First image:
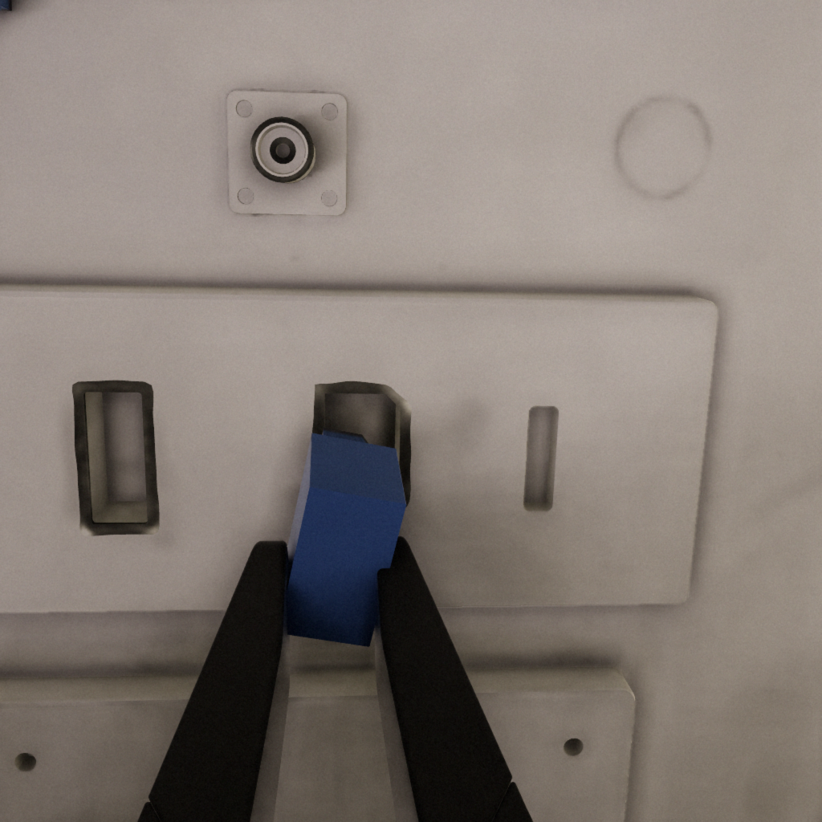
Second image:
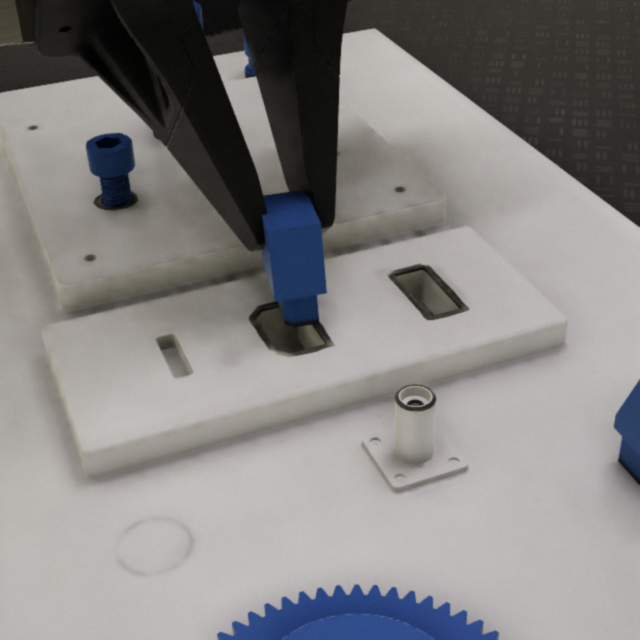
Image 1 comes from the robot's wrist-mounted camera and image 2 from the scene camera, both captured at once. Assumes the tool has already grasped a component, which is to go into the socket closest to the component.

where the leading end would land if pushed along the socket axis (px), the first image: (338, 478)
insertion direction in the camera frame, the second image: [0.03, 0.82, 0.57]
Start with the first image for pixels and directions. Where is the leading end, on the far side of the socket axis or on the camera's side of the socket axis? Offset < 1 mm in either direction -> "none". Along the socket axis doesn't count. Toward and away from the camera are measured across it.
far side
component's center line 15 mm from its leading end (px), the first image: (339, 528)
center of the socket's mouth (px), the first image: (362, 456)
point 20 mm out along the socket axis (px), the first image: (366, 499)
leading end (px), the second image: (297, 310)
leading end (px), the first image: (338, 481)
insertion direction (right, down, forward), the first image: [-0.08, -0.24, 0.97]
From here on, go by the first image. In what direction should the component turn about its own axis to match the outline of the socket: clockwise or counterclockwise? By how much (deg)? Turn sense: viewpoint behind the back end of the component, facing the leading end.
11° counterclockwise
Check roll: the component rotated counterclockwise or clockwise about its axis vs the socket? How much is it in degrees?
11° clockwise
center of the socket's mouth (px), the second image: (288, 327)
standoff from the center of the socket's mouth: 1.7 mm
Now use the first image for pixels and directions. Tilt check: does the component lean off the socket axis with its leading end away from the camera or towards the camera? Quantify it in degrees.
7° towards
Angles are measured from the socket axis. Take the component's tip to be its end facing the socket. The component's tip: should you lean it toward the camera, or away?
away
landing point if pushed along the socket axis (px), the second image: (297, 315)
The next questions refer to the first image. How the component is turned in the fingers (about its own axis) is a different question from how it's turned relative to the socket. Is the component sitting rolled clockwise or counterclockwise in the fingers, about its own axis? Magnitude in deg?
12° clockwise
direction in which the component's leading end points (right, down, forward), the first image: [-0.09, -0.35, 0.93]
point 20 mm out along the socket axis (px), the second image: (284, 254)
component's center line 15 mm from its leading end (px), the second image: (291, 253)
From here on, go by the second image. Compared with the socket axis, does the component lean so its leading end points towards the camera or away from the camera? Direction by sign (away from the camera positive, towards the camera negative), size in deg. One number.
-6
